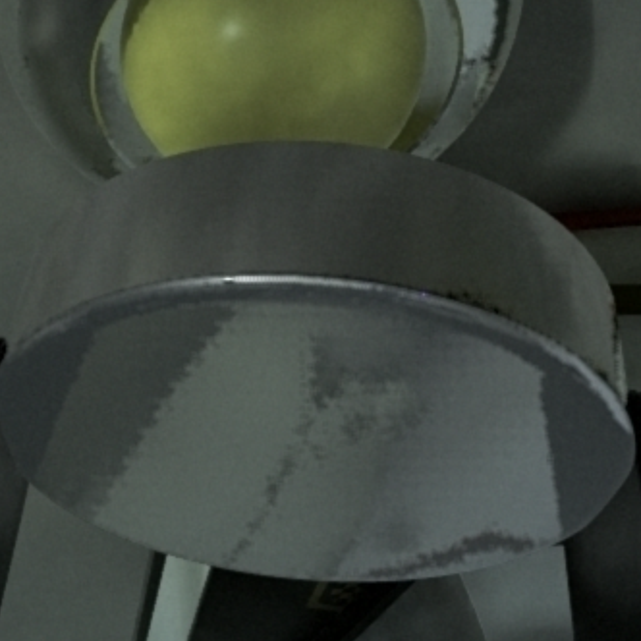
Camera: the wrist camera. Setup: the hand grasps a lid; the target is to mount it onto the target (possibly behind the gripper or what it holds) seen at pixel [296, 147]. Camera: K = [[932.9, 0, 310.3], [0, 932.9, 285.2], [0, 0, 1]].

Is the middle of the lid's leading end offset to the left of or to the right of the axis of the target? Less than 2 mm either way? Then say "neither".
Left

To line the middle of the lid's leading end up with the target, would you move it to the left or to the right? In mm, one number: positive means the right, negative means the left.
3.0

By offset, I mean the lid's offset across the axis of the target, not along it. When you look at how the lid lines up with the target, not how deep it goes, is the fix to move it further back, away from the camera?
No

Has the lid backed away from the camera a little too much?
Yes

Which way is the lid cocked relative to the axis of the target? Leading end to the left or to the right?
Right

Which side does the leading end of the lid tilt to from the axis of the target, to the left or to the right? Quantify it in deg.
14° right
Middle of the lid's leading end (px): (316, 349)
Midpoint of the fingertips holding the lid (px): (312, 354)
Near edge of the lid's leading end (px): (267, 140)
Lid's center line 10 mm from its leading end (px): (310, 430)
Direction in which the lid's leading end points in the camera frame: [0.07, -0.80, 0.60]
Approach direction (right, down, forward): [-0.17, -0.78, 0.60]
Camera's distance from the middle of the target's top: 12.0 cm
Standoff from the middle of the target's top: 29.4 mm
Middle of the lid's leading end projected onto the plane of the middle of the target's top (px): (276, 161)
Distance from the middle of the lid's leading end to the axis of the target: 3.4 mm
